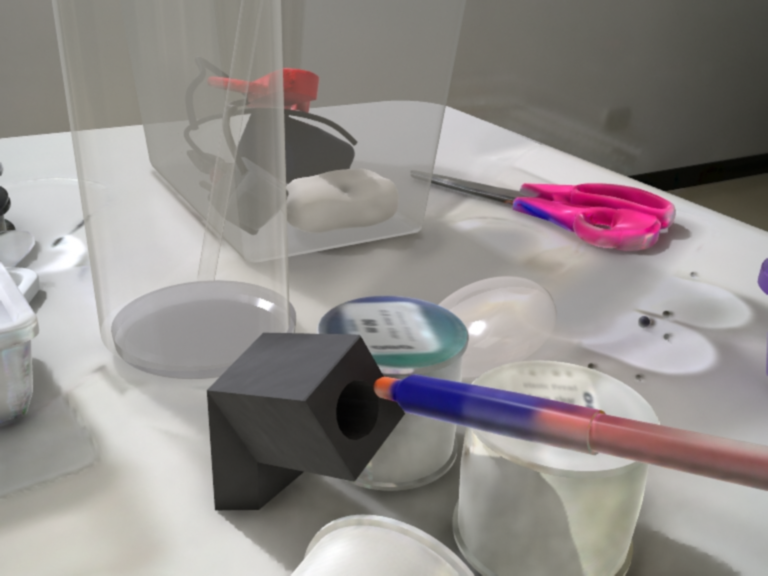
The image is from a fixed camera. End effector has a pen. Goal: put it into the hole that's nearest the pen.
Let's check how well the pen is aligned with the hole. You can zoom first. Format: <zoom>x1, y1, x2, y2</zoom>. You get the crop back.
<zoom>300, 280, 510, 490</zoom>
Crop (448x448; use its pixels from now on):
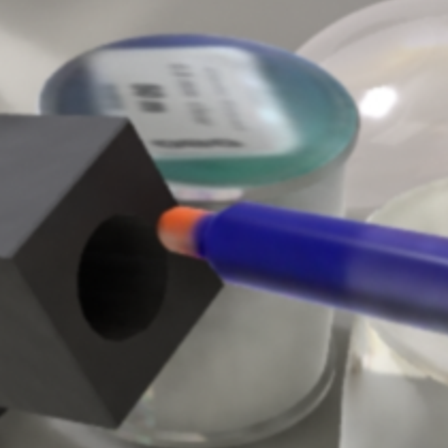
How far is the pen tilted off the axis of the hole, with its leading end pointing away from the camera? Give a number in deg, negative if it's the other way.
-1
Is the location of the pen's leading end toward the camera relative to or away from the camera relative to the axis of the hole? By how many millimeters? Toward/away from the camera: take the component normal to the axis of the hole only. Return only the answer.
3.8 mm away
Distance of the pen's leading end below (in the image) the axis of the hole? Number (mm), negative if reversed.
-6.6
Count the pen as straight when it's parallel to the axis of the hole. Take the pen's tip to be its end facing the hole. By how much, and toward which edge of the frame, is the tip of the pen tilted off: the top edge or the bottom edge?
5° toward the top edge
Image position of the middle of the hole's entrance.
x=123, y=277
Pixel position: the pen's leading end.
x=168, y=227
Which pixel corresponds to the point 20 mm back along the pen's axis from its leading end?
x=293, y=253
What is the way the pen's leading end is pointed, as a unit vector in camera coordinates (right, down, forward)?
[-0.73, -0.07, 0.68]
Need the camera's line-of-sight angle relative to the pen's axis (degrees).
48
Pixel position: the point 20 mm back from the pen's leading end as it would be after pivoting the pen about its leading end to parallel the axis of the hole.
x=293, y=237
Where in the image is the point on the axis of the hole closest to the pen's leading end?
x=141, y=279
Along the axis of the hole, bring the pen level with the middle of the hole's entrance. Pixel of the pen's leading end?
x=150, y=225
